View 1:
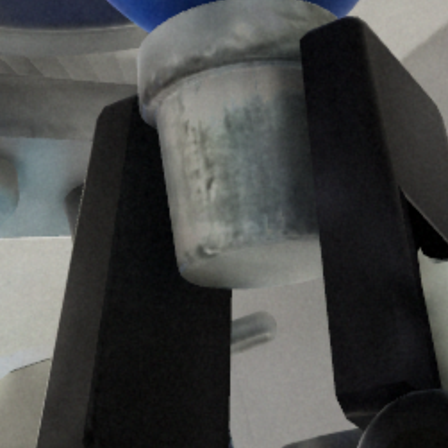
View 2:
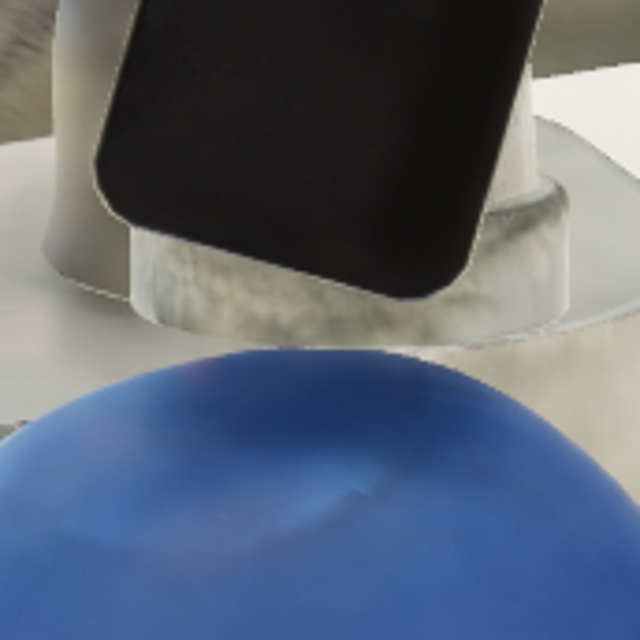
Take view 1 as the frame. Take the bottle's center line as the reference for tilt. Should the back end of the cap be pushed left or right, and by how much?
Right, 9°

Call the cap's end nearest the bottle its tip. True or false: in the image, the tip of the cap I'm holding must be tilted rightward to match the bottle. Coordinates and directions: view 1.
False

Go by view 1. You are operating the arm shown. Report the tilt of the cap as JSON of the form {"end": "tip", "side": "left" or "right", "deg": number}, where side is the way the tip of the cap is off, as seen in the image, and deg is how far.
{"end": "tip", "side": "right", "deg": 9}

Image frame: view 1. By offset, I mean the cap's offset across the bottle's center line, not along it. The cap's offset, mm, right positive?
-3.3 mm

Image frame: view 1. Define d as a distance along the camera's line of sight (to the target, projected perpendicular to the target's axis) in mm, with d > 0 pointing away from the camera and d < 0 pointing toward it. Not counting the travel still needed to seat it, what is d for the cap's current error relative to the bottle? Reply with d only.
-2.5

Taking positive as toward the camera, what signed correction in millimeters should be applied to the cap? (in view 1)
-2.5 mm
